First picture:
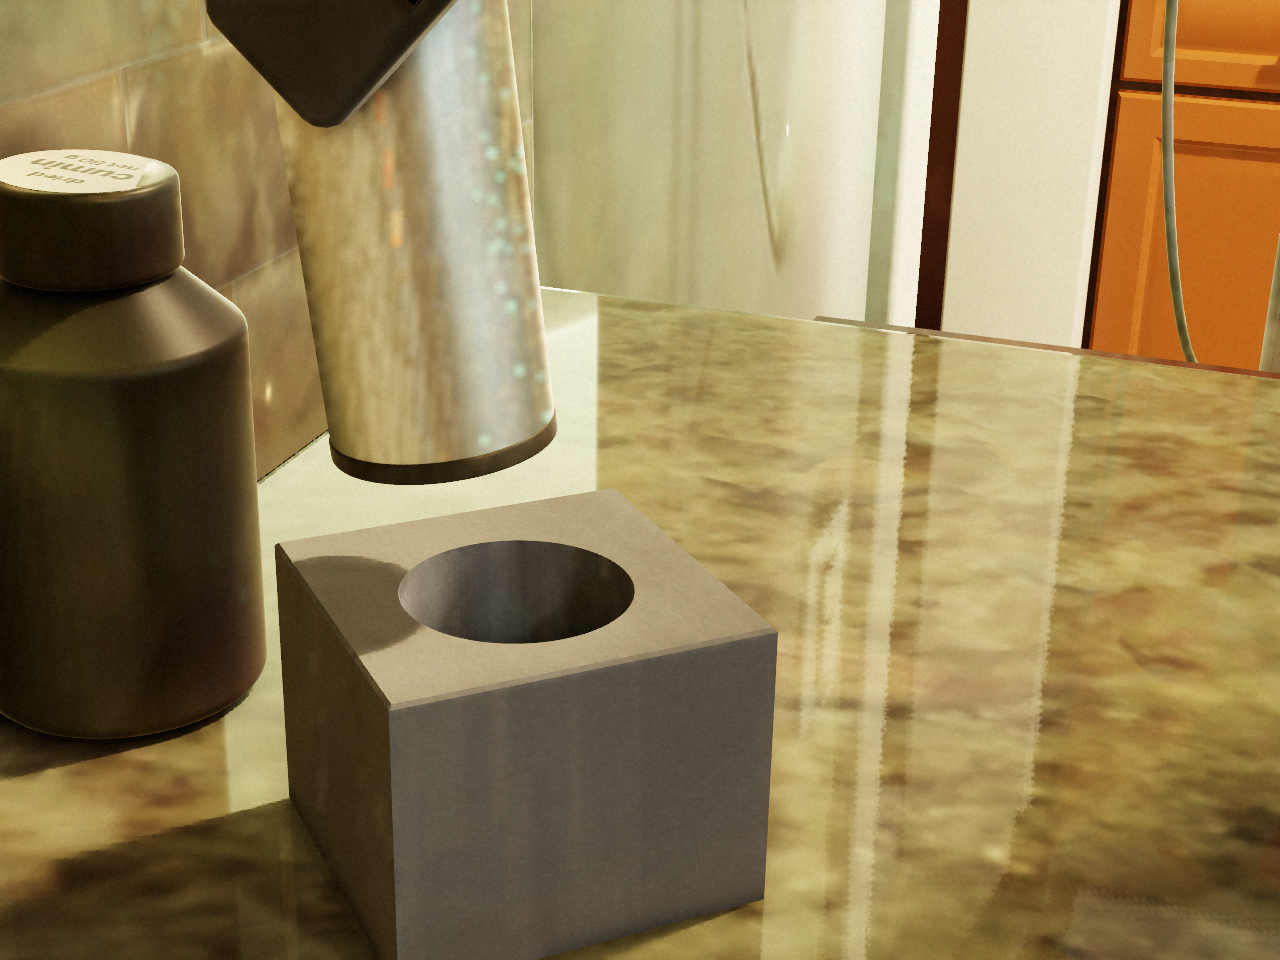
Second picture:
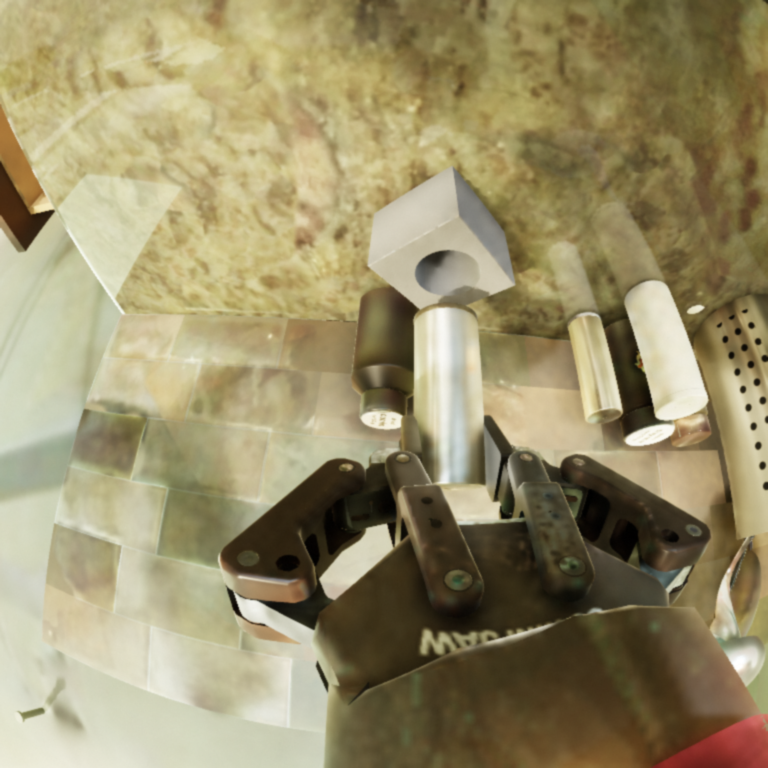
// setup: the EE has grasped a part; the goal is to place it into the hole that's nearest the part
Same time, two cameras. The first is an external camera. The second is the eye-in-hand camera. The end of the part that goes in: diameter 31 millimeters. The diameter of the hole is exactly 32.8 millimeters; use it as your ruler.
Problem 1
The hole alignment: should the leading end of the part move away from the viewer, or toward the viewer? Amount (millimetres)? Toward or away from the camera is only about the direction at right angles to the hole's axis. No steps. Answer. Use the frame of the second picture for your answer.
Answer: Toward, 10.2 mm
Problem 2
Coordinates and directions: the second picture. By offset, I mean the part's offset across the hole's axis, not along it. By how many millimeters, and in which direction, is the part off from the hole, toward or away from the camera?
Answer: 10.2 mm away from the camera
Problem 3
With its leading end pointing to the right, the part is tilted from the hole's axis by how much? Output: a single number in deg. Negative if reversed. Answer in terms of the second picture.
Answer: -1
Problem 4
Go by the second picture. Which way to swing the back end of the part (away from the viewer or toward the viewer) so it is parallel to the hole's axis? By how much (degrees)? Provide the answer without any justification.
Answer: Toward, 7 deg
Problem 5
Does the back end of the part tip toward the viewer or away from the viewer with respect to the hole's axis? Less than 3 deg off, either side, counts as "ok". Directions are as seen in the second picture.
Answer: Away
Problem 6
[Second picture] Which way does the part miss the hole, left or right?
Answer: left
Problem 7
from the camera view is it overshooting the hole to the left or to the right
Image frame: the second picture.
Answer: to the left
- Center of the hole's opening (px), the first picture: (516, 589)
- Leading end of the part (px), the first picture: (445, 441)
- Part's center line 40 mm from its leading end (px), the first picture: (403, 153)
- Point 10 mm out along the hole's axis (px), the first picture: (516, 523)
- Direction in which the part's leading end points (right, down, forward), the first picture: [0.10, 0.92, 0.38]
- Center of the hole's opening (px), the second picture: (447, 274)
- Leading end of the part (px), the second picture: (445, 319)
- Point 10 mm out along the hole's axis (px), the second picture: (448, 289)
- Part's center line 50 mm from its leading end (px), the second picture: (448, 419)
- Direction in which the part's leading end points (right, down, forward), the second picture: [0.03, -0.93, 0.36]
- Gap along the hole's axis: 20.5 mm
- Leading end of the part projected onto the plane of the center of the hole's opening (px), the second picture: (444, 288)
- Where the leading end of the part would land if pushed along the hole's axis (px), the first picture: (448, 577)
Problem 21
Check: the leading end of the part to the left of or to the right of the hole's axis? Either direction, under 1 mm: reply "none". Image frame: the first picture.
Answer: Left
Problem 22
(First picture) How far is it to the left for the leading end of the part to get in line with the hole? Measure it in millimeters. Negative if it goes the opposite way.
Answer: -9.6
